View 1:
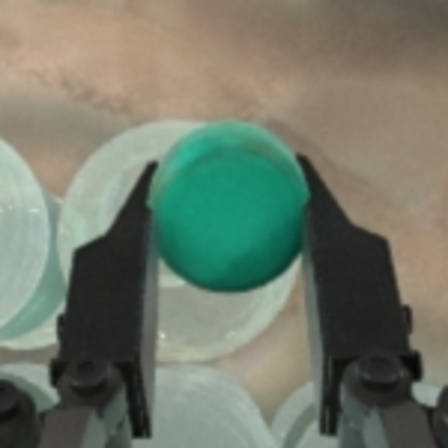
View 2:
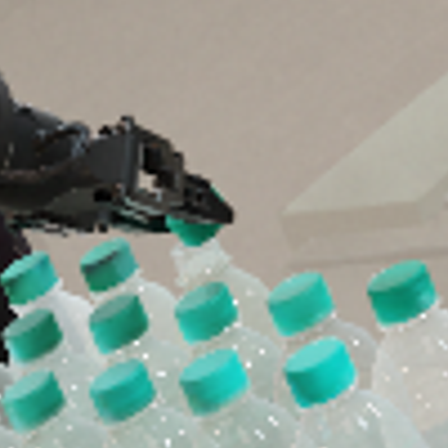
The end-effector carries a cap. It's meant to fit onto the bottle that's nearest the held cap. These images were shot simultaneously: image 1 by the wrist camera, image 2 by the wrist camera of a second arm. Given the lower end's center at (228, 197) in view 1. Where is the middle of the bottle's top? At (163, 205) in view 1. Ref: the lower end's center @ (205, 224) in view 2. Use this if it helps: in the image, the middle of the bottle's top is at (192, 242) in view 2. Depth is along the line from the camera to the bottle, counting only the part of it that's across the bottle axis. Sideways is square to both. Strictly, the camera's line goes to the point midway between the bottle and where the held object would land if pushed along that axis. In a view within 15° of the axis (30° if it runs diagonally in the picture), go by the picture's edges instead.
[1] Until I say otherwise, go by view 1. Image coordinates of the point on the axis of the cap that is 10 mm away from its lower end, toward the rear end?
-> (228, 209)
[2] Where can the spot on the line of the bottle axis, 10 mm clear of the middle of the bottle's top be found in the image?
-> (160, 198)
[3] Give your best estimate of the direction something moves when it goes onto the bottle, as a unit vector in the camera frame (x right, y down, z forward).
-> [0.10, 0.14, 0.99]
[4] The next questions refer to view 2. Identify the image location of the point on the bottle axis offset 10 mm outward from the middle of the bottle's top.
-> (186, 225)
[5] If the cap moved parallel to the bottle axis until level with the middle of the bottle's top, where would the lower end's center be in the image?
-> (211, 238)
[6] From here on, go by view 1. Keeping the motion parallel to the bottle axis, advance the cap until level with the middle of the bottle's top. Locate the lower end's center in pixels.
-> (227, 203)
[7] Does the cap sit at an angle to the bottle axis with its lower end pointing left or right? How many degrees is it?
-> 0 degrees
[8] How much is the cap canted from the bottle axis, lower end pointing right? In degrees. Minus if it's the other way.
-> 0
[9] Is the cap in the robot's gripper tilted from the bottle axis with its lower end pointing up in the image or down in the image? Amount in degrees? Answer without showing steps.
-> 23 degrees up
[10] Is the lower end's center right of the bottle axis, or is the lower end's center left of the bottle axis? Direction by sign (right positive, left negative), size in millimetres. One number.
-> 13.6
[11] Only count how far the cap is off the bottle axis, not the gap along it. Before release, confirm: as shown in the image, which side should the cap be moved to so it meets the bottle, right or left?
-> Left
